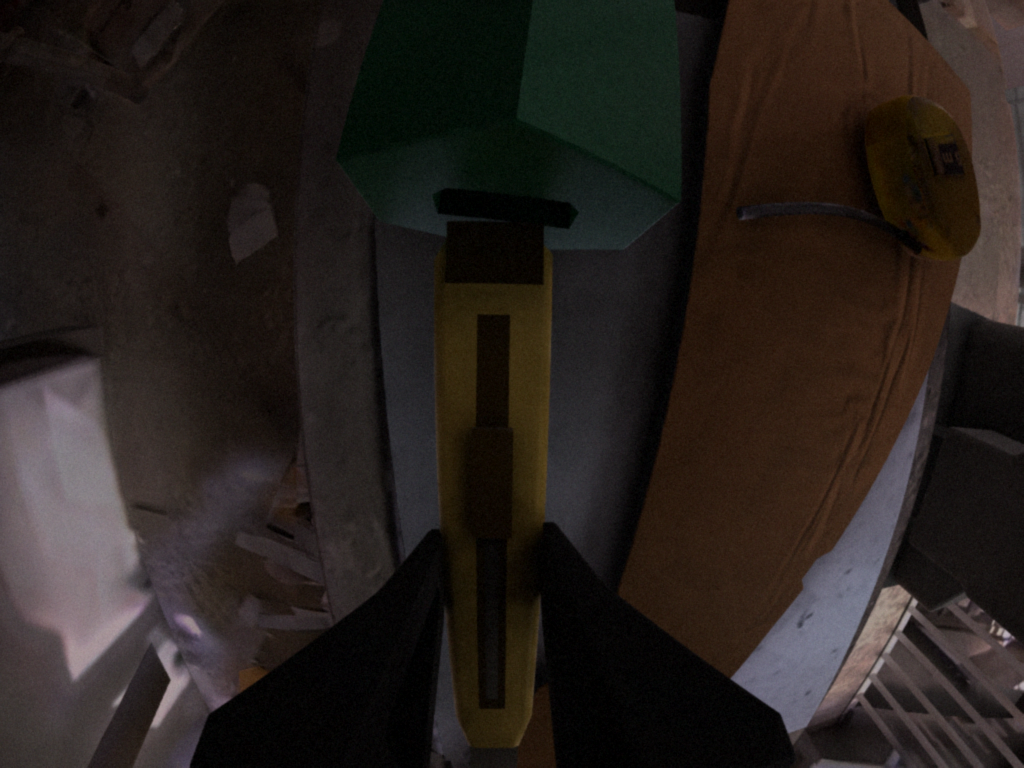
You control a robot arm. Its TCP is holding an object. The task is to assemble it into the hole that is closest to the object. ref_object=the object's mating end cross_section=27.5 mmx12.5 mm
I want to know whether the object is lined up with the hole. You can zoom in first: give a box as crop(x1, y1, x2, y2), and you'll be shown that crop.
crop(270, 160, 770, 660)
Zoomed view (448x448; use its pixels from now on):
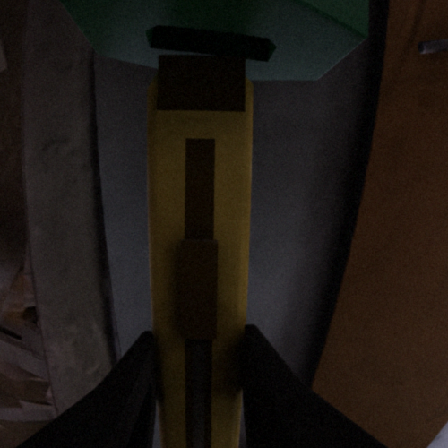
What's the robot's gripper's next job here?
Tilt the object's tail end 6° to the left, pivoting on its leading end. Shift the object 4 mm toward the viewer. Then slide it straight in.
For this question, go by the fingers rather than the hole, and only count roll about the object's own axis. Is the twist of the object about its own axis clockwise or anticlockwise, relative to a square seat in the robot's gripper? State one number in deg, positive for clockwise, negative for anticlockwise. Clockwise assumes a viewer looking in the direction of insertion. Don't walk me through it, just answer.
1
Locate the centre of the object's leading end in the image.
(201, 62)
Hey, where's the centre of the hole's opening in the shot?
(210, 43)
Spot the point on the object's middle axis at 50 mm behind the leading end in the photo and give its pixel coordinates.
(198, 249)
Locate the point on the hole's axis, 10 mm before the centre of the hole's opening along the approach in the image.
(205, 79)
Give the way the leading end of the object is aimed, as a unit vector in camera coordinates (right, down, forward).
[0.01, -1.00, -0.04]
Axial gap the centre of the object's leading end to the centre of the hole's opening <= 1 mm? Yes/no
no
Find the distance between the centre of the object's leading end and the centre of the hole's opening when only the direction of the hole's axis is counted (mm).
4 mm
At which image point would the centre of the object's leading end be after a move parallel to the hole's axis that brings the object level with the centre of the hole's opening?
(203, 48)
